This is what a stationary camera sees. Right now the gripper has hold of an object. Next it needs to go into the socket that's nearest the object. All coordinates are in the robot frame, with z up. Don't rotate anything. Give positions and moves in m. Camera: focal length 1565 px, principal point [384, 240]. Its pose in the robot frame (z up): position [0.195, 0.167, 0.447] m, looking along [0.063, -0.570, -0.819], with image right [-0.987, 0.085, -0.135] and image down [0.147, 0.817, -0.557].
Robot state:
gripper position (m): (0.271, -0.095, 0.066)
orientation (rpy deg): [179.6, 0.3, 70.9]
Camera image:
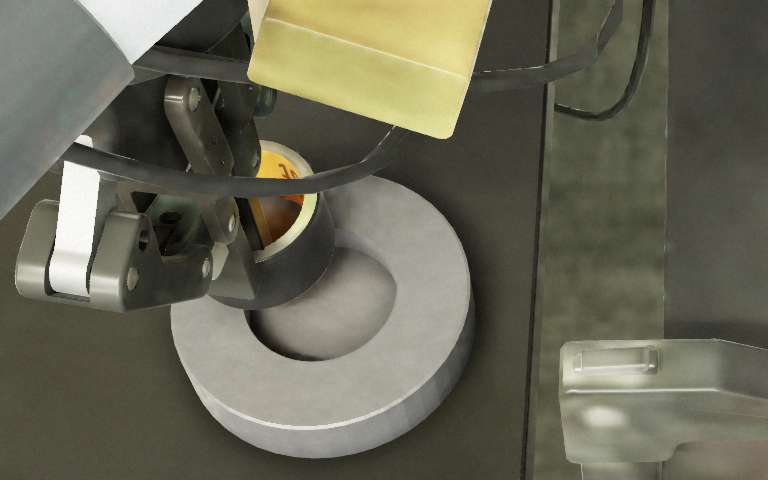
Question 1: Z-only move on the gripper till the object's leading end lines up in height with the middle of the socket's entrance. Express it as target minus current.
(0.000, 0.000, -0.002)
